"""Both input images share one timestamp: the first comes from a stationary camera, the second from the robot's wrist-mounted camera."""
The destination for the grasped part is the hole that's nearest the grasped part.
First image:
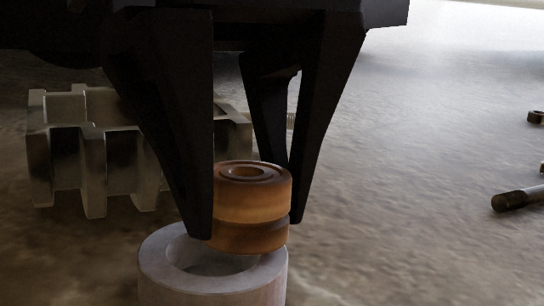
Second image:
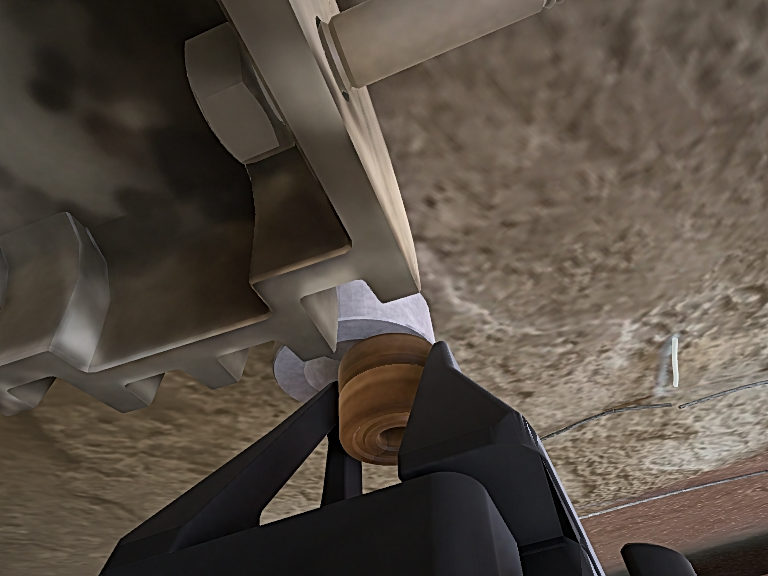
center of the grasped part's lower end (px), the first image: (243, 237)
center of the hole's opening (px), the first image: (213, 250)
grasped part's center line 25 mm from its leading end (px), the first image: (246, 174)
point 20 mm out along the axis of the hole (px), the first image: (215, 201)
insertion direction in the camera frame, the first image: [-0.06, 0.94, 0.33]
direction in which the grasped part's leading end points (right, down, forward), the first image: [-0.05, 0.97, 0.26]
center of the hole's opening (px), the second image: (356, 370)
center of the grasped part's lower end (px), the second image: (390, 365)
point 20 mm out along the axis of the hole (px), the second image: (360, 426)
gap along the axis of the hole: 2.7 mm
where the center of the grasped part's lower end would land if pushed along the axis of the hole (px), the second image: (389, 358)
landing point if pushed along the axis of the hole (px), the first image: (243, 244)
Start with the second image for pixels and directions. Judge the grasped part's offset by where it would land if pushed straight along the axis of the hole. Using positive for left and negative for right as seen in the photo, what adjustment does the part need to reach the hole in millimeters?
+11.1 mm
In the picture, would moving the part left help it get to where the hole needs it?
Yes
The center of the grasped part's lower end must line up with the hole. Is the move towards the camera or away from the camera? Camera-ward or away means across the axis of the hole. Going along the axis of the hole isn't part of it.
away
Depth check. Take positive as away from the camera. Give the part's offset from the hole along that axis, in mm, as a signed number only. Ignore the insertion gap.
-5.3
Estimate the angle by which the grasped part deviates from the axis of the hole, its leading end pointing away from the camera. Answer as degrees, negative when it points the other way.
5
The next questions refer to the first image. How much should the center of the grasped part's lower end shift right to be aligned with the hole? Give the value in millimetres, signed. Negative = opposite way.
-11.0
